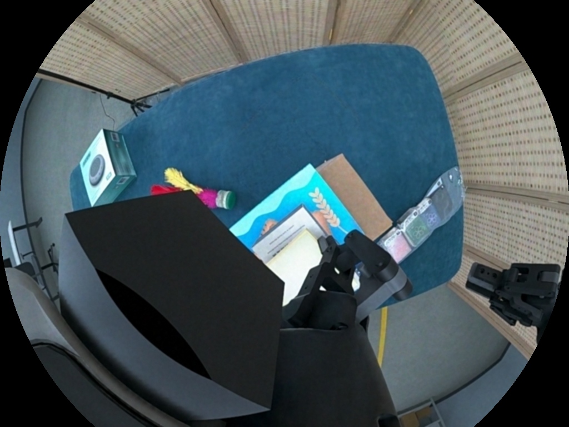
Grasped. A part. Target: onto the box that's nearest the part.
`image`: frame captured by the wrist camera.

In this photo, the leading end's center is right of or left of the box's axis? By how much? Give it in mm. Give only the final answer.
left, 5.8 mm
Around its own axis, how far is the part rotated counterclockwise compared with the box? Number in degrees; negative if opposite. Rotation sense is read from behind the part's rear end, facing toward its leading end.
5
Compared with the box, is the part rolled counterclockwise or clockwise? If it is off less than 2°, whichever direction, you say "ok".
counterclockwise
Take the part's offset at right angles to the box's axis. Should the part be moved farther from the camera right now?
No
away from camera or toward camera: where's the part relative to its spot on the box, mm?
away from camera, 6.4 mm
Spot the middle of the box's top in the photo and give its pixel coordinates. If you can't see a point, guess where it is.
(310, 268)
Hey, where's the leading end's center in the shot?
(305, 275)
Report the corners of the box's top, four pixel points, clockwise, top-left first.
(250, 248), (303, 205), (365, 284), (315, 316)
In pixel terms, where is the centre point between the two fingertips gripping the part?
(297, 269)
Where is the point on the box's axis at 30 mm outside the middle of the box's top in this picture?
(312, 283)
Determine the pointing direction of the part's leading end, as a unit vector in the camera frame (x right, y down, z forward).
[0.05, -0.18, 0.98]
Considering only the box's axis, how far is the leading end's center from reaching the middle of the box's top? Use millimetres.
2.1 mm
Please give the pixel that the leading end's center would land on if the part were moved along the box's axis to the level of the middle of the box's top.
(305, 274)
